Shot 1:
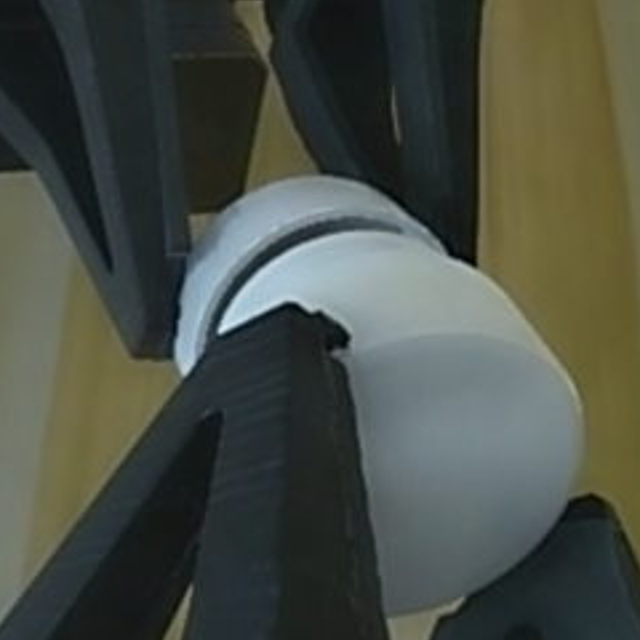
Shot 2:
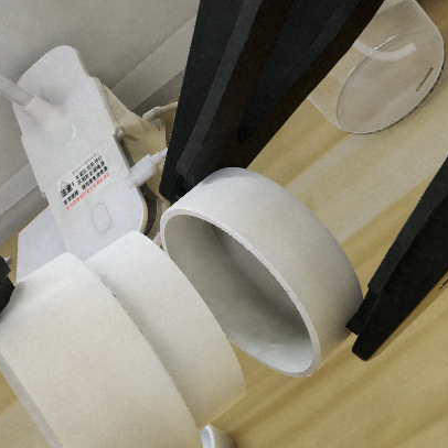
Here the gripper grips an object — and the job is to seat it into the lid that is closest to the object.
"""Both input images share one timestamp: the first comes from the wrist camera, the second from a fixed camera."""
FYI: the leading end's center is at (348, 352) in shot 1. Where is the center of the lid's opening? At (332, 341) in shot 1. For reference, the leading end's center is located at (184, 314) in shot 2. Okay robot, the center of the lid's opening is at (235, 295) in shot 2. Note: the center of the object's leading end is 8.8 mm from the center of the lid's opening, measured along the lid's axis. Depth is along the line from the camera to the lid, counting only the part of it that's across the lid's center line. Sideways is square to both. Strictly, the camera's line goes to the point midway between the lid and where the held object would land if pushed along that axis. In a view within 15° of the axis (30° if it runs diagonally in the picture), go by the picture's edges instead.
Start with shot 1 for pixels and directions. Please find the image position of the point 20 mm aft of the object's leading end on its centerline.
(402, 466)
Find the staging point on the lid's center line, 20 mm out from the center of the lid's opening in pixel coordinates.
(409, 430)
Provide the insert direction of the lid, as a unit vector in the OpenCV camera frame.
[-0.35, -0.25, 0.90]
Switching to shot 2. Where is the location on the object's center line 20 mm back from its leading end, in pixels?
(63, 401)
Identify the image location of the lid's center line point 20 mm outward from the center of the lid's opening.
(137, 387)
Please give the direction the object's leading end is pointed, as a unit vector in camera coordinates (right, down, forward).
[0.75, -0.49, 0.43]
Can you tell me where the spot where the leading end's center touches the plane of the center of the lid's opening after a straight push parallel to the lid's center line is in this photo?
(226, 275)
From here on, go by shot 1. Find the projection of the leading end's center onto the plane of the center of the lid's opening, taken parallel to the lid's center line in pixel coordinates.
(317, 316)
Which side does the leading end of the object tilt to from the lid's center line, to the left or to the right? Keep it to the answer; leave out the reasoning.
right
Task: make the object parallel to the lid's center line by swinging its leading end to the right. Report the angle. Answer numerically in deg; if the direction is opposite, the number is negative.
-9
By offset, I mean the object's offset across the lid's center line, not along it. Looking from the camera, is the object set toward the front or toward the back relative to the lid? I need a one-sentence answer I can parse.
It is set toward the front.
